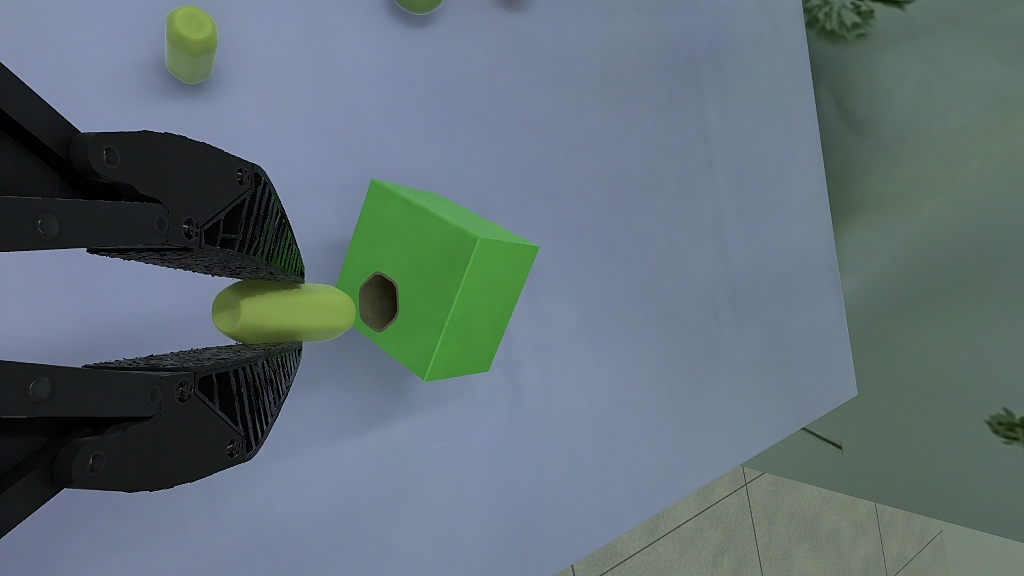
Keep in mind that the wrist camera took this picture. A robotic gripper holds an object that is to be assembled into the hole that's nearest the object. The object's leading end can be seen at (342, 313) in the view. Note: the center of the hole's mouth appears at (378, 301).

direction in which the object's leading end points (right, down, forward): [0.40, 0.05, 0.92]
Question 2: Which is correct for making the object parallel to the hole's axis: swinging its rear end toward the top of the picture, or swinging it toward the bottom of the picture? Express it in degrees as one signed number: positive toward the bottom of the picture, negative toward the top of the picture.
1
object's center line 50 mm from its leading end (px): (232, 311)
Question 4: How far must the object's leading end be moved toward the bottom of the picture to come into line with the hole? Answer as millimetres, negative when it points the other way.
-4.4
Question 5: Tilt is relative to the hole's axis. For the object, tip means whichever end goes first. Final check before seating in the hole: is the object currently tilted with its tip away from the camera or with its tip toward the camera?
It is tilted with its tip 10° away from the camera.
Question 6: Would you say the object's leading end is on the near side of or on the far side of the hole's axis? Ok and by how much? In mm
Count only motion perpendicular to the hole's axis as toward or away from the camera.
near side, 7.3 mm
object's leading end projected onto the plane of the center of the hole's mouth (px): (390, 312)
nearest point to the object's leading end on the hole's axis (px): (329, 301)
